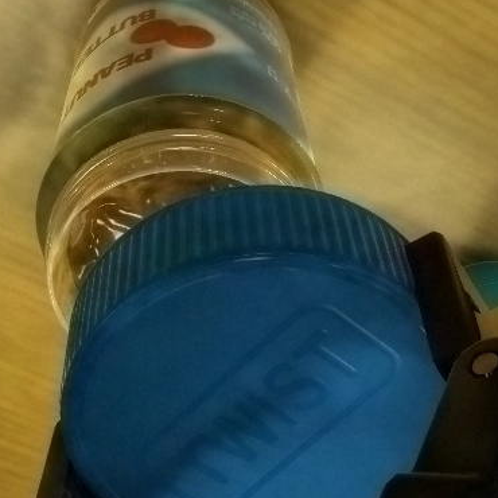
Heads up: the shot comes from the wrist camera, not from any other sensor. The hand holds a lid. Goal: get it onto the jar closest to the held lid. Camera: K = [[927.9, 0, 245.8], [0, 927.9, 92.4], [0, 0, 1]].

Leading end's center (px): [257, 343]
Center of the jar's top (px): [182, 281]
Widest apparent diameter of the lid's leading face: 374 px
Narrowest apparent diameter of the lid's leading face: 291 px
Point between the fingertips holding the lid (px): [268, 341]
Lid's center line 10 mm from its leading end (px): [261, 380]
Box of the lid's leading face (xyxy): [68, 183, 440, 477]
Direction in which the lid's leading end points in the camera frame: [-0.06, -0.44, 0.90]
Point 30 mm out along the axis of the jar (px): [182, 373]
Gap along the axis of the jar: 37.6 mm
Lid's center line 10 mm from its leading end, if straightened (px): [261, 381]
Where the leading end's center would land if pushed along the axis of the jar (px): [246, 229]
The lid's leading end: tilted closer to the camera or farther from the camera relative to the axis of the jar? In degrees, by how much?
1° farther
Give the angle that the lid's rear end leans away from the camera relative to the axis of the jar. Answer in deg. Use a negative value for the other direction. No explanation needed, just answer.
-1
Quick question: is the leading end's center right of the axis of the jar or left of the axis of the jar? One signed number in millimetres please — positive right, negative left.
+15.3
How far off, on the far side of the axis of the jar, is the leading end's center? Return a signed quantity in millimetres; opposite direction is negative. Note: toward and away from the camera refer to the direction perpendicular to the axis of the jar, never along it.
-14.1
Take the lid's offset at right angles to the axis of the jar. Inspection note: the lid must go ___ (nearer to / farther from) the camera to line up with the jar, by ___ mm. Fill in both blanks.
Farther from, 14.1 mm
